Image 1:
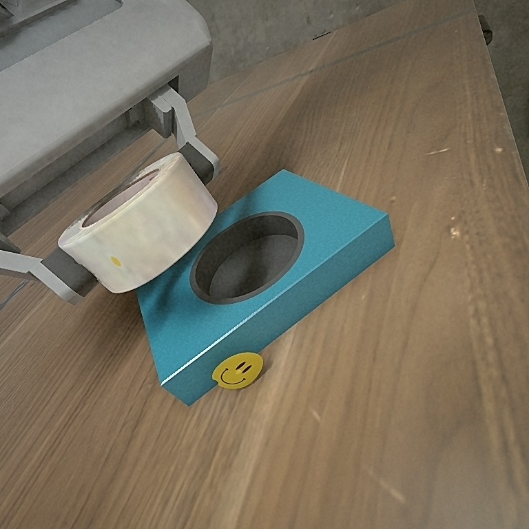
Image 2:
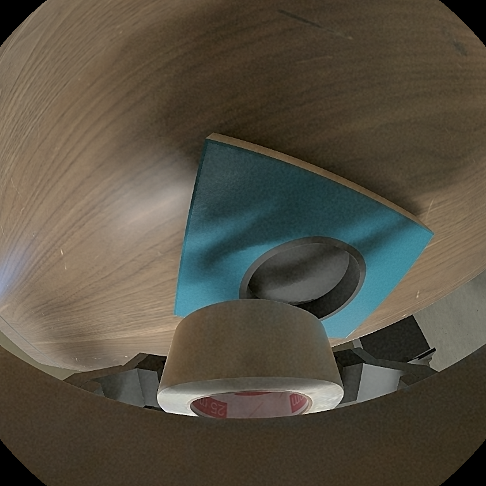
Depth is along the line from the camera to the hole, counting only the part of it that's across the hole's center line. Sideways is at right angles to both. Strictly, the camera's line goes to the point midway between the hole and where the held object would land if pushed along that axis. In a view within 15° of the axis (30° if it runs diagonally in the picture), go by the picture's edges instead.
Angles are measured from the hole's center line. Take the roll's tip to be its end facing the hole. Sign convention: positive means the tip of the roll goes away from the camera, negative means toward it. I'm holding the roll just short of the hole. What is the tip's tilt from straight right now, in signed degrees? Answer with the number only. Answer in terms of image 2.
7
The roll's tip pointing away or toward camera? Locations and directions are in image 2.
away
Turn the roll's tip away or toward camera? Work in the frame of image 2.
toward
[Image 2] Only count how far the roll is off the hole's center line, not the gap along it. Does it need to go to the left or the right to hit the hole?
right
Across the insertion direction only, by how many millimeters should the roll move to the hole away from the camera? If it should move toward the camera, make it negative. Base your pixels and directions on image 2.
+10 mm
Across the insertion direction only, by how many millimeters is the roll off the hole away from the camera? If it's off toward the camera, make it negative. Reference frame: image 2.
-10 mm
